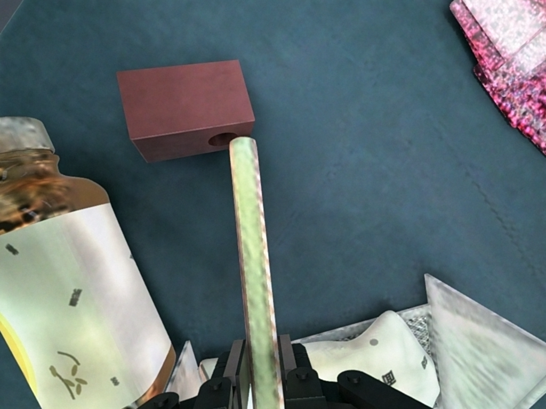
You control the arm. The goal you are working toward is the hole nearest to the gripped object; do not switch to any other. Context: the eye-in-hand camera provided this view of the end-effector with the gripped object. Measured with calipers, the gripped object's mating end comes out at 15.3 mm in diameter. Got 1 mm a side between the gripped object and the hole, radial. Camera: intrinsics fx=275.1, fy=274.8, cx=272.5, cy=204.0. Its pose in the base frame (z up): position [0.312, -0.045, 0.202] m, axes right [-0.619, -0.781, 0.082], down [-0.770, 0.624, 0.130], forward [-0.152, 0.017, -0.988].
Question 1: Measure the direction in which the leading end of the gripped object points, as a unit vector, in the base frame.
[0.81, -0.53, -0.24]
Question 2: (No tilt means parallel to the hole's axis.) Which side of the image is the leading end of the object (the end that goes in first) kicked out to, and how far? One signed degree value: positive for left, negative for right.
-8.9°
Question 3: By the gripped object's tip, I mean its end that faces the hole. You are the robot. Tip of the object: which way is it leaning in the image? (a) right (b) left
a
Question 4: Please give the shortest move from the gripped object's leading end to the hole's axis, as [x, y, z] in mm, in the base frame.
[3.9, 9.8, -1.3]
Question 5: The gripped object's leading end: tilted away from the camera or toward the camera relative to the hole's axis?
toward
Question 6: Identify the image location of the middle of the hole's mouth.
(223, 139)
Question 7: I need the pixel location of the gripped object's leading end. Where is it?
(242, 140)
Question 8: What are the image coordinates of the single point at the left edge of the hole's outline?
(208, 143)
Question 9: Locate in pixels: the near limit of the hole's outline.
(221, 133)
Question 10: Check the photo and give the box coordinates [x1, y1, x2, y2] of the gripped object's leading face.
[229, 135, 255, 144]
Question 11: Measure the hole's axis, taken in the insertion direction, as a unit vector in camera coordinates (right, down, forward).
[-0.26, -0.96, 0.14]
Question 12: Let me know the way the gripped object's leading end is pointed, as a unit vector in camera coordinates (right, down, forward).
[-0.11, -0.99, 0.10]
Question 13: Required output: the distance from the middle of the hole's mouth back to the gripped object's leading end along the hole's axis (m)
0.004
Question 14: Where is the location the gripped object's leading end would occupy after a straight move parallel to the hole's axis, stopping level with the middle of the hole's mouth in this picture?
(240, 134)
